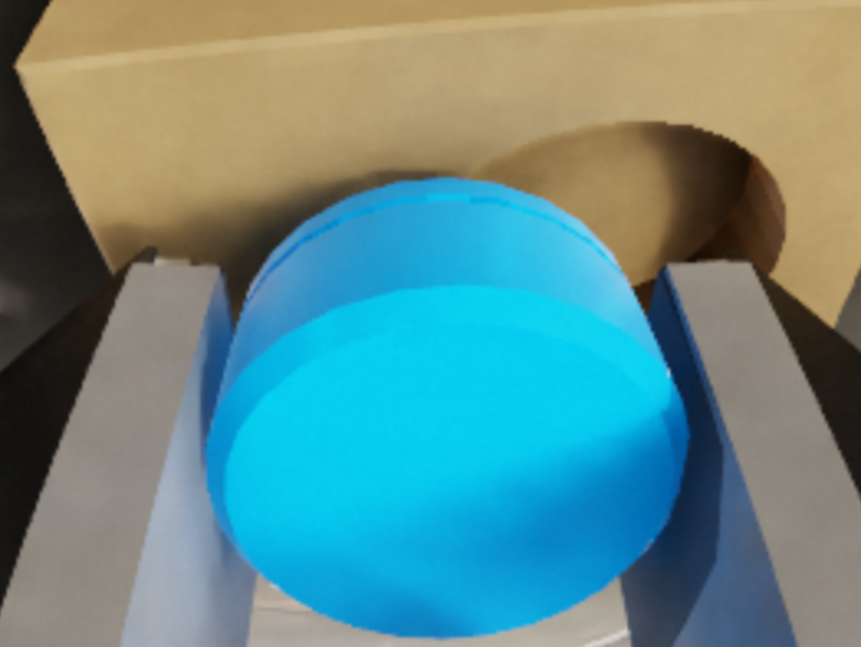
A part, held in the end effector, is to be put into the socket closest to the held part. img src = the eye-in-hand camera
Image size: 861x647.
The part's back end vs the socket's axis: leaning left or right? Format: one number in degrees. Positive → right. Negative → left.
3

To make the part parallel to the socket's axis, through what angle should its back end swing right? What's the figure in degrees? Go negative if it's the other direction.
-3

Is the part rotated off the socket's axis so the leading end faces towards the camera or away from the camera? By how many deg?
away, 21°

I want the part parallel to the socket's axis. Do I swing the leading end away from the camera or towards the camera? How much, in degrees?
towards, 21°
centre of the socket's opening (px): (601, 272)
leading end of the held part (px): (439, 361)
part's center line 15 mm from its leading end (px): (451, 504)
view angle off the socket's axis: 52°
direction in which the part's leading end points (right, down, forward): [-0.04, -0.33, 0.94]
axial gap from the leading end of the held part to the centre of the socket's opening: 7.2 mm
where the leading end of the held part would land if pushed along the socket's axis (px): (435, 286)
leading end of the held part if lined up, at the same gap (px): (618, 345)
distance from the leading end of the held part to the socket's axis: 13.4 mm
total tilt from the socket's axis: 21°
